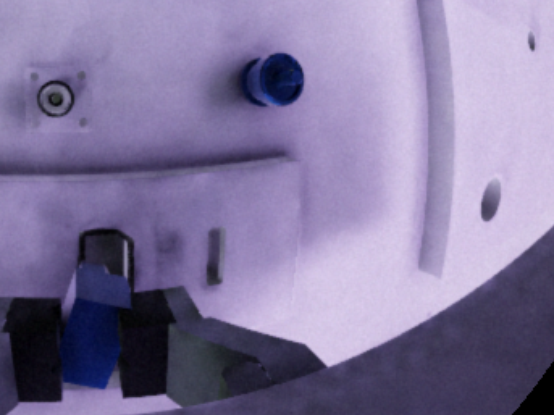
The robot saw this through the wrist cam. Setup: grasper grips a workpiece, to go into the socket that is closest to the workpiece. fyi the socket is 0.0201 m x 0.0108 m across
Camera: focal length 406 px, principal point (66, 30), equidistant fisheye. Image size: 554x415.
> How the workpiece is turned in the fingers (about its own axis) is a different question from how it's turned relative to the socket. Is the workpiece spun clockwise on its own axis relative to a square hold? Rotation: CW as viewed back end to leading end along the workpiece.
Yes
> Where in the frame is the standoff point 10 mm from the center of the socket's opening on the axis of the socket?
(109, 286)
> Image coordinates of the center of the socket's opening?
(106, 270)
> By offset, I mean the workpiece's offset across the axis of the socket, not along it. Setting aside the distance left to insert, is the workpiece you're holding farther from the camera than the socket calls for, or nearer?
Farther
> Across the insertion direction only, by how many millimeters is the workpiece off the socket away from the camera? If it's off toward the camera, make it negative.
+3.8 mm
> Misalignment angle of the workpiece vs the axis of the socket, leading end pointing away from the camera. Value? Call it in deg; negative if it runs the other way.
0
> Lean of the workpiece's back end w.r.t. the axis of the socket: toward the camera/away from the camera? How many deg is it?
0°
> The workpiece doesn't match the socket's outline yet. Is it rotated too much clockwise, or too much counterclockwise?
It's rotated too much clockwise.
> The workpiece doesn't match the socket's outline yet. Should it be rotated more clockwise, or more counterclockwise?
It should be rotated more counterclockwise.
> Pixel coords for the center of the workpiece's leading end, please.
(87, 290)
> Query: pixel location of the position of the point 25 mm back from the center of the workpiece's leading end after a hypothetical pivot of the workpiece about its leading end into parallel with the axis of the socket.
(91, 342)
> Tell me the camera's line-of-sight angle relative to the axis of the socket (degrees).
24°
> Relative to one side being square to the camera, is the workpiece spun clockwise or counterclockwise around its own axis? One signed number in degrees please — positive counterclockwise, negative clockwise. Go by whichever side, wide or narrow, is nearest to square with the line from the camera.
-18
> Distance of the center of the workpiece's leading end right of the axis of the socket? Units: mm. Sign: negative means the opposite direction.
-5.4
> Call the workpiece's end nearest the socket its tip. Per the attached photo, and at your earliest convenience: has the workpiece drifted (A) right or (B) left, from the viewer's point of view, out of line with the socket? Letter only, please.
B
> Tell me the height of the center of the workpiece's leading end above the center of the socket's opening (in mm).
2.7 mm
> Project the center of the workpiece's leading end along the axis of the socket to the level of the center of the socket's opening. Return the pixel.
(87, 285)
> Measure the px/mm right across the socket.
4.0
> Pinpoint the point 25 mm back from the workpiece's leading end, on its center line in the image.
(90, 343)
